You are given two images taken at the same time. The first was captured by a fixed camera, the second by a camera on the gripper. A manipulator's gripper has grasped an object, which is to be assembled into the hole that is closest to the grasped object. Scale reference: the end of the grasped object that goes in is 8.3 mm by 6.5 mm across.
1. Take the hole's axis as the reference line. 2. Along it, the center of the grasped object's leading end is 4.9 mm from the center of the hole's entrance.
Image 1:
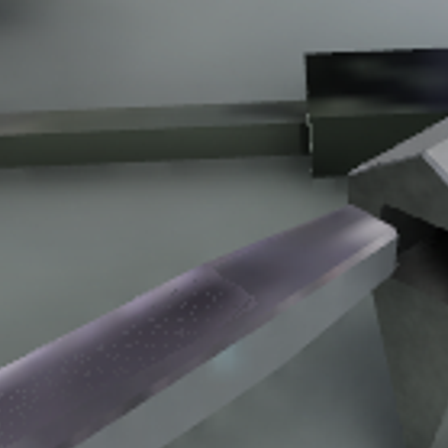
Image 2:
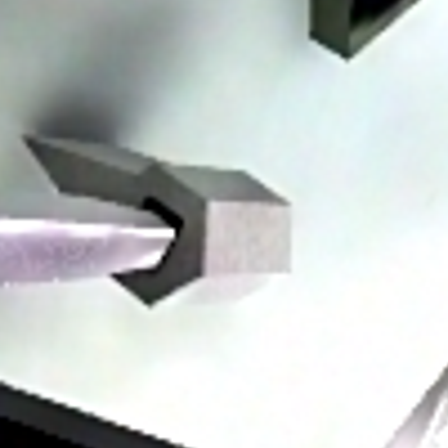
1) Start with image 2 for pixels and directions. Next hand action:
Twist the object 7.0° counterclockwise, as seen from its back end. Shift the object 1 mm up in the image and 4 mm away from the camera. Then push it straight in.
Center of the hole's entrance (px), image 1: (419, 255)
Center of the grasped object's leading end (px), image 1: (370, 238)
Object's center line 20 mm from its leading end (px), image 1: (199, 341)
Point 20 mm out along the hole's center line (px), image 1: (260, 356)
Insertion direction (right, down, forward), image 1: [0.66, -0.47, 0.58]
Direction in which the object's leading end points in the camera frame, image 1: [0.67, -0.47, 0.58]
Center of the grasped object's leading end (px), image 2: (153, 239)
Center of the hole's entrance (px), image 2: (151, 235)
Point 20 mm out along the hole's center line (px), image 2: (61, 234)
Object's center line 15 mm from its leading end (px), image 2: (86, 238)
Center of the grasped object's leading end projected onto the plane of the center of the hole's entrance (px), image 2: (173, 239)
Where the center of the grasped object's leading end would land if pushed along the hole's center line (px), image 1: (407, 216)
